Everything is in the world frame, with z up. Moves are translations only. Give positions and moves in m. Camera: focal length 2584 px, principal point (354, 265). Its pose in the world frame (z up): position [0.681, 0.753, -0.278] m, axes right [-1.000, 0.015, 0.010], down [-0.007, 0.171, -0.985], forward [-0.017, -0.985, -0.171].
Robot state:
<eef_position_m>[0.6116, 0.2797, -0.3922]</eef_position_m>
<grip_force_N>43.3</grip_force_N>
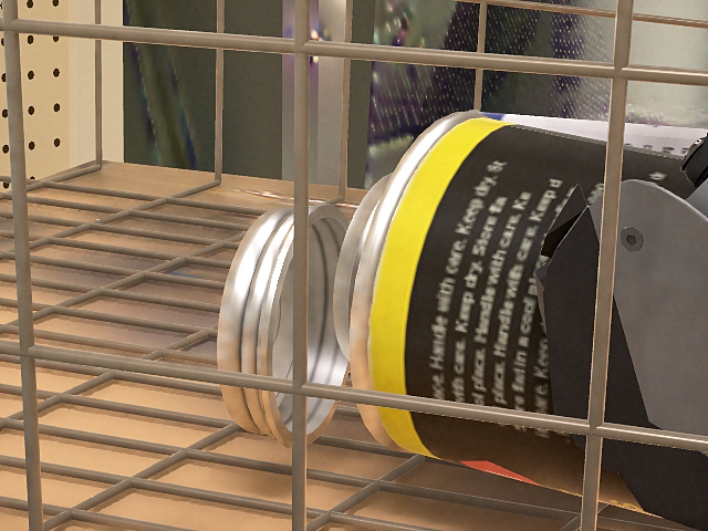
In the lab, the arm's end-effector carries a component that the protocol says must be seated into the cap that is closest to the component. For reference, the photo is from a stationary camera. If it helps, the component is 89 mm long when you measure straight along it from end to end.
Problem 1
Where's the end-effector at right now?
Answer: [0.6116, 0.2797, -0.3922]

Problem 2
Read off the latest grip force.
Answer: 43.3 N

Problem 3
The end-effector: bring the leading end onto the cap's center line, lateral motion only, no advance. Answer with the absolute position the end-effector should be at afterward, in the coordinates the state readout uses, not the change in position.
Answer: [0.6161, 0.2892, -0.4031]
